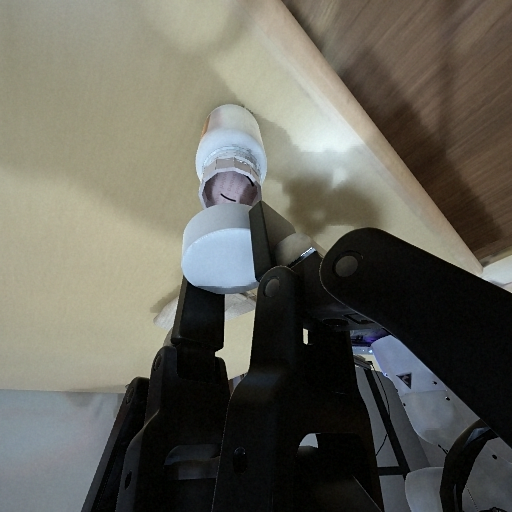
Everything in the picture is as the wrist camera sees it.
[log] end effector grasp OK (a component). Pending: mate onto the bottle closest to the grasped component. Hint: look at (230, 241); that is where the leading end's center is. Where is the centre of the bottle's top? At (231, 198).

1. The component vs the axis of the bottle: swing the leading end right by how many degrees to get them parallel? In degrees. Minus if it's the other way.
+5
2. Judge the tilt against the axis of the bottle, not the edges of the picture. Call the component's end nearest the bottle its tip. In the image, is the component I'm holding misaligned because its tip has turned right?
No
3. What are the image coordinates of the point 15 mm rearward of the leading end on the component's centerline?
(233, 264)
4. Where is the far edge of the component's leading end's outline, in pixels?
(230, 269)
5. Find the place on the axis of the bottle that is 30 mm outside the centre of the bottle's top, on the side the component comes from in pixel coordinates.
(230, 231)
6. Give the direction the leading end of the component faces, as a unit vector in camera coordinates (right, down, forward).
[-0.17, -0.73, 0.66]
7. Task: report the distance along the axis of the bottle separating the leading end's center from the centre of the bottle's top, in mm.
37.1 mm
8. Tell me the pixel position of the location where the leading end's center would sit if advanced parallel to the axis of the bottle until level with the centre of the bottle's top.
(230, 198)
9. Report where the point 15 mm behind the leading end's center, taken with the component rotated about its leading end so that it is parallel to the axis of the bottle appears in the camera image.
(230, 264)
